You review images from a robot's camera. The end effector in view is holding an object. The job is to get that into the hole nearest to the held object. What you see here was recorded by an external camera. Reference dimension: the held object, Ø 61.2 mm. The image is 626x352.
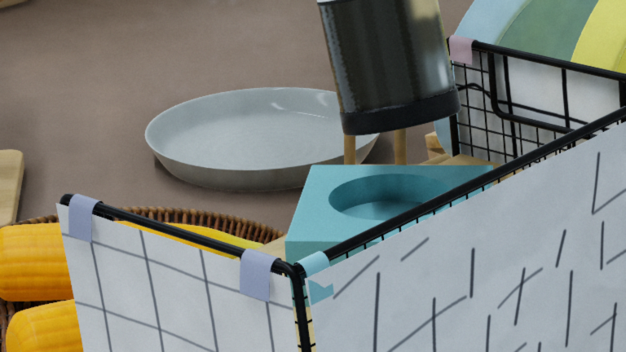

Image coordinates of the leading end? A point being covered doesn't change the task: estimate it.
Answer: (402, 122)

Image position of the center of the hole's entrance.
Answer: (390, 196)

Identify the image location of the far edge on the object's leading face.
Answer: (404, 116)

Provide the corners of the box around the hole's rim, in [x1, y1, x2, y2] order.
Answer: [328, 173, 453, 220]

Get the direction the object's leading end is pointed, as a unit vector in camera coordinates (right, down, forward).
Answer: [0.21, 0.97, 0.11]

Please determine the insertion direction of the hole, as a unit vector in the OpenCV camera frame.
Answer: [0.05, 0.93, 0.36]

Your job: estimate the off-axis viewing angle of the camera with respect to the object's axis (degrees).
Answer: 84°

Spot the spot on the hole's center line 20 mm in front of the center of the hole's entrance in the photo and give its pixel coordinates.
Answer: (389, 160)

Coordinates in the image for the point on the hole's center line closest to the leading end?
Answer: (388, 126)

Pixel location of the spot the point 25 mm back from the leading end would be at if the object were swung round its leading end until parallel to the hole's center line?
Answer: (401, 75)

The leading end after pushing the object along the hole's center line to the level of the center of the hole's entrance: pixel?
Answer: (405, 192)

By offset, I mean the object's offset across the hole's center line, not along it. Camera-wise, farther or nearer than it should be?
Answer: Farther

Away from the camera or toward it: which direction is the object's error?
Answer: Away from the camera.

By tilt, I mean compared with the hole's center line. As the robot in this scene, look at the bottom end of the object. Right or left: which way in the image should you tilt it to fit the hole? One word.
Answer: left

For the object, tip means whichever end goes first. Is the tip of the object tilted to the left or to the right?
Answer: The tip is tilted to the right.

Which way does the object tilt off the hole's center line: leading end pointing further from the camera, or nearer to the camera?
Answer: Nearer

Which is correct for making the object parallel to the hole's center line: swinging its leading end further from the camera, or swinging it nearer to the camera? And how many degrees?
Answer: Further, 14°
